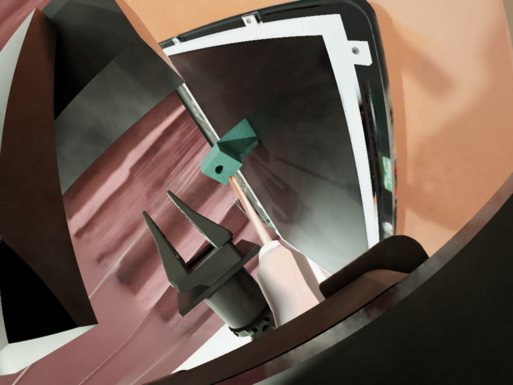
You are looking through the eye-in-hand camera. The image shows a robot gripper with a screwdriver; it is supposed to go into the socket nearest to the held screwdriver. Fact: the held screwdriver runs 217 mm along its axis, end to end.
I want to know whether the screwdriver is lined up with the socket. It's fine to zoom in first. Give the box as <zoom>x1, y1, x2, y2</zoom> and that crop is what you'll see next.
<zoom>180, 130, 280, 230</zoom>
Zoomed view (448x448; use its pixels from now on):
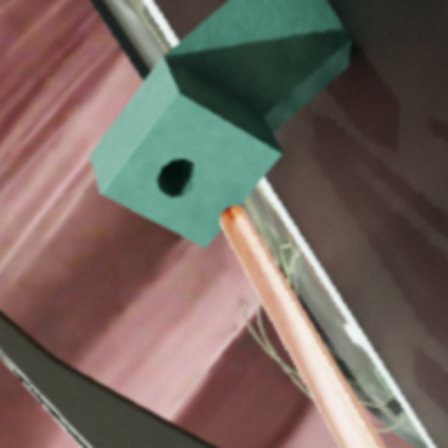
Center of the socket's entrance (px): [178, 178]
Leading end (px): [233, 218]
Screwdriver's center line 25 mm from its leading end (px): [260, 275]
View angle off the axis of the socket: 33 deg
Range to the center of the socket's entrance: 26.3 cm
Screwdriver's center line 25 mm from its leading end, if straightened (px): [264, 288]
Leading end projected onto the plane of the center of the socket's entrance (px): [210, 166]
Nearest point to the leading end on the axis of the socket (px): [199, 230]
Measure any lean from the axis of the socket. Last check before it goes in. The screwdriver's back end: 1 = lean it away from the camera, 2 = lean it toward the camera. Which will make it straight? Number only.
1
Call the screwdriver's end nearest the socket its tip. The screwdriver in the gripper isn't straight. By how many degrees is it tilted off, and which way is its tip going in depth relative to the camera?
7°, tip away from the camera
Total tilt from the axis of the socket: 7 deg
